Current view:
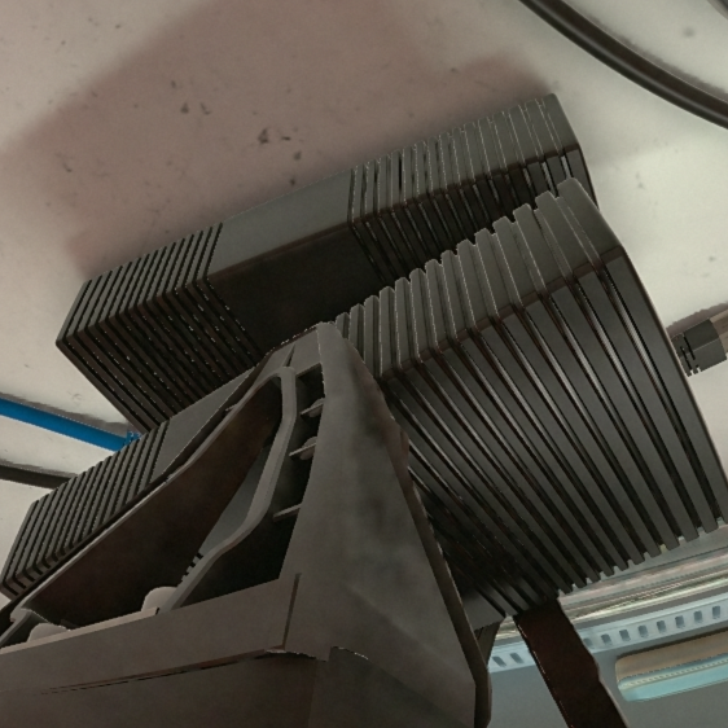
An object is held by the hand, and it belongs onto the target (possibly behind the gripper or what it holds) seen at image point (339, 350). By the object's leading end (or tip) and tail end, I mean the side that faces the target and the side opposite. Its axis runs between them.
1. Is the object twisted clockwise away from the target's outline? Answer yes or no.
No

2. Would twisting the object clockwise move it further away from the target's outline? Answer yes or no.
No

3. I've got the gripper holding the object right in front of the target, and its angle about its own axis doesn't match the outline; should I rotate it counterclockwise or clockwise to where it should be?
Rotate it 9.9° clockwise.

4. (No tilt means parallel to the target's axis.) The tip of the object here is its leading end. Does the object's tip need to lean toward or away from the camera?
It needs to lean toward the camera.

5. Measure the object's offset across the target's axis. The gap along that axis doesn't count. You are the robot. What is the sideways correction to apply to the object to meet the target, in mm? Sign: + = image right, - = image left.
-3 mm

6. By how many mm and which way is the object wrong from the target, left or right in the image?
3 mm right

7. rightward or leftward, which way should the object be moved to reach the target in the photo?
leftward
